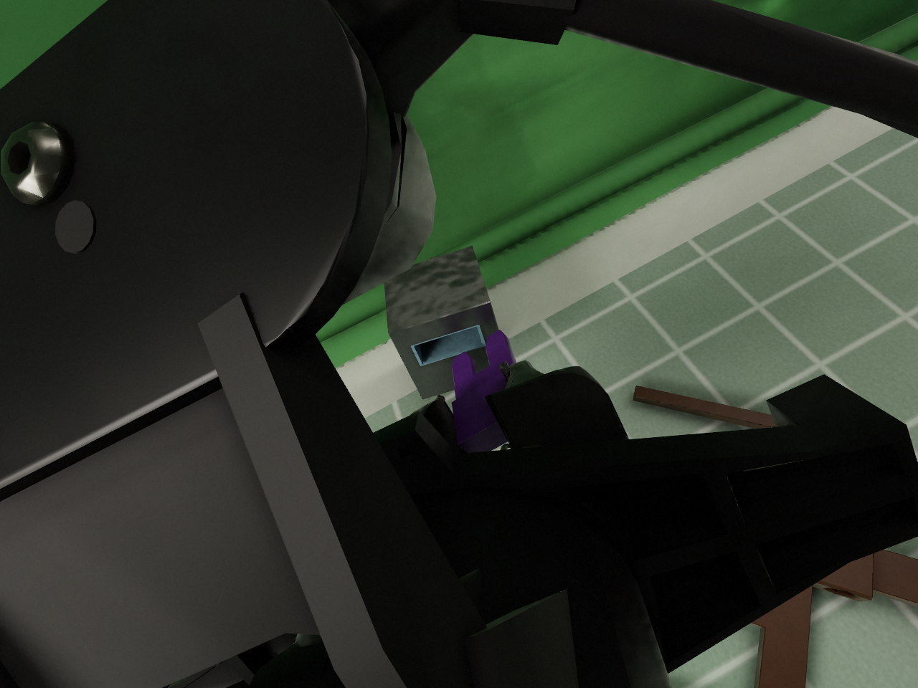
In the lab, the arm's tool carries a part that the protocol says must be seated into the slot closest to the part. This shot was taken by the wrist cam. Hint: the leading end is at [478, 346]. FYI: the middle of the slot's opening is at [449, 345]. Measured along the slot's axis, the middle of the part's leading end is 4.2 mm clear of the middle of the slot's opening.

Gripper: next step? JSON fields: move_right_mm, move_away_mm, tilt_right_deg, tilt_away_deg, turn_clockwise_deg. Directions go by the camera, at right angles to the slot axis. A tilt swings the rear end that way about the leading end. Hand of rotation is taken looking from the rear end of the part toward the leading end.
{"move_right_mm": -11.5, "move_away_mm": 0.3, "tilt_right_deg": 2, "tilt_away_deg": 5, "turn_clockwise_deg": 20}
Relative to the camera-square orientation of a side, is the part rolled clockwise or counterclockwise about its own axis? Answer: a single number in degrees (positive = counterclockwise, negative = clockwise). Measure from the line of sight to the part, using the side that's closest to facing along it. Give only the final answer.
24.9
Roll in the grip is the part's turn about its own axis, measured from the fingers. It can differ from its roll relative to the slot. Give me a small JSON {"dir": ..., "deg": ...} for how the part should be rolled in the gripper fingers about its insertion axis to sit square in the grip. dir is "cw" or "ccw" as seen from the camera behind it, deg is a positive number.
{"dir": "cw", "deg": 8.5}
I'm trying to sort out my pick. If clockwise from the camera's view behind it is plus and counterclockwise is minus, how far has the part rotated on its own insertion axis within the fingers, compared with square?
-8.5°
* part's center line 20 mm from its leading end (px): [485, 379]
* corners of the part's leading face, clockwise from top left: [451, 358], [499, 327], [505, 333], [457, 363]
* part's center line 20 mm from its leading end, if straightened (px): [487, 382]
